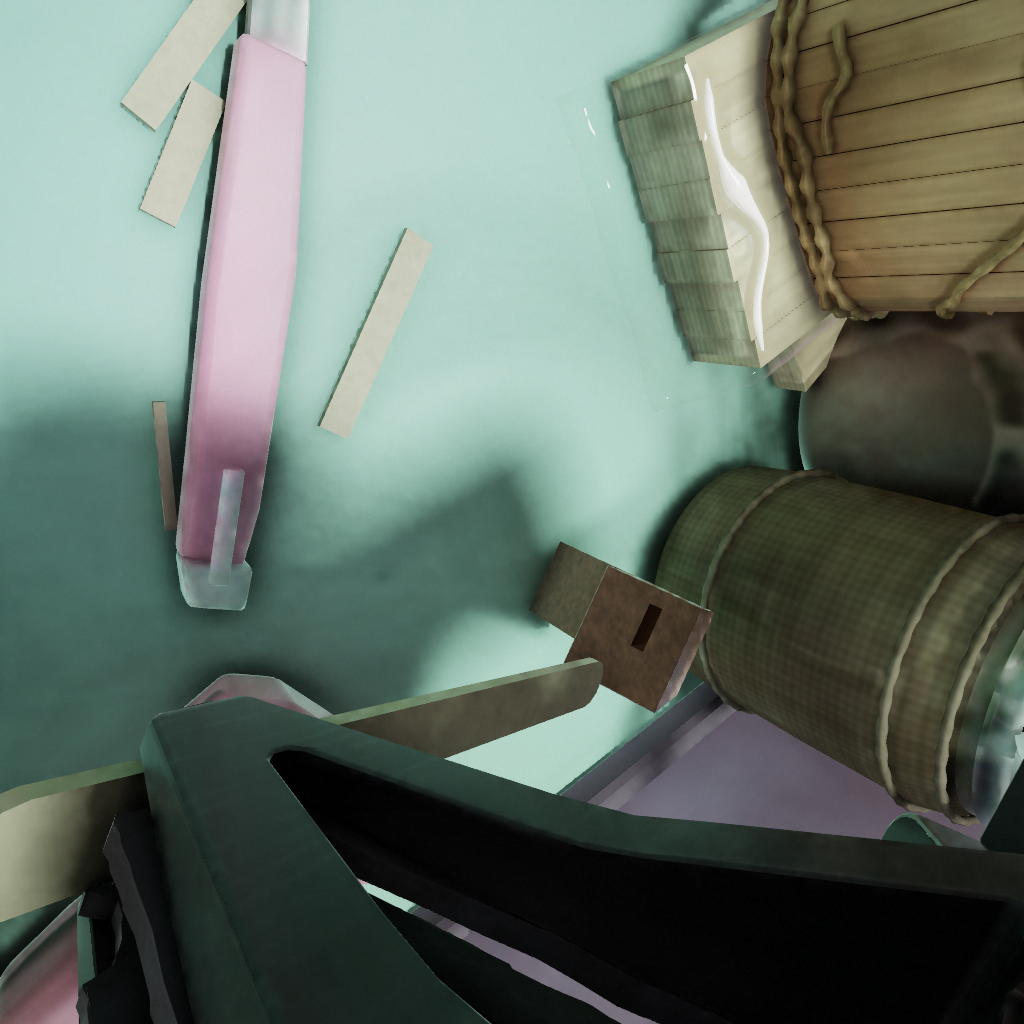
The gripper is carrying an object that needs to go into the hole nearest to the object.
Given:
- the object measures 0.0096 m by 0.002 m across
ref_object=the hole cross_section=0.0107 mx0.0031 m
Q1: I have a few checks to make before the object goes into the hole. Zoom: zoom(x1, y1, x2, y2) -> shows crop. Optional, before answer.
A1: zoom(500, 540, 730, 770)
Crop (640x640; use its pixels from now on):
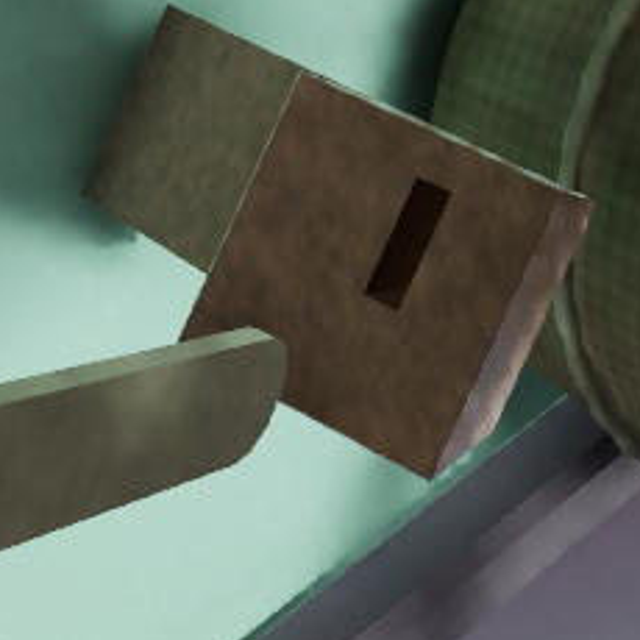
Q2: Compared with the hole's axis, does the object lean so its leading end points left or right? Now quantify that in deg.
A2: Right, 11°
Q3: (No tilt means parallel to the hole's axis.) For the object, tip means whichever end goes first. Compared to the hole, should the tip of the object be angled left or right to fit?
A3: Left.
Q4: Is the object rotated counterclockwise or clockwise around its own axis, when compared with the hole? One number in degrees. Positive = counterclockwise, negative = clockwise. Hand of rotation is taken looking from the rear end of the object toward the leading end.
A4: 5
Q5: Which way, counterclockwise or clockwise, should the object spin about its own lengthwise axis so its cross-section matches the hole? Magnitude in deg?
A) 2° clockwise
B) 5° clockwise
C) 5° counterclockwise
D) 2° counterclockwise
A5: B
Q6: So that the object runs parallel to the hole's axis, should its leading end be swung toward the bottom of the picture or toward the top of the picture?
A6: Down
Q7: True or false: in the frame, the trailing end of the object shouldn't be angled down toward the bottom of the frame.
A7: True
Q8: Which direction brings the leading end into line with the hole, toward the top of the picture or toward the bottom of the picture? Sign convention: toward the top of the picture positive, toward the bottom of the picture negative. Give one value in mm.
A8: 10
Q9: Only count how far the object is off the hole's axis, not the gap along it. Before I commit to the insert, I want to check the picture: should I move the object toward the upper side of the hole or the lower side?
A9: Move it toward the upper side in the picture.
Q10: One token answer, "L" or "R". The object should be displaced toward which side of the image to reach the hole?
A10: R
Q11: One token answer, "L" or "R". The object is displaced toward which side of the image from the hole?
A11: L
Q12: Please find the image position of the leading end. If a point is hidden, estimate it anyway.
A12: (269, 387)
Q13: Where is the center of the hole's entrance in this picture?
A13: (407, 243)
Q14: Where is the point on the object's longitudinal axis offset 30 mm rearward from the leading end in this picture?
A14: (71, 446)
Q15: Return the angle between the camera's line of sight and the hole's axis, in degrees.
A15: 8°
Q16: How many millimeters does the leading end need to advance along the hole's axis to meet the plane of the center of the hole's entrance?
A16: Unclear from nearly end-on: about 6 to 24 mm. A side view would help.
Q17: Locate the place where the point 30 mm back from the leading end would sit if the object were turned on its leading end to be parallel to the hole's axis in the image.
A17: (160, 421)
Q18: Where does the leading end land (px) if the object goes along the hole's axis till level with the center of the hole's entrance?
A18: (324, 370)
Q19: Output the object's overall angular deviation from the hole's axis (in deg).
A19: 11°
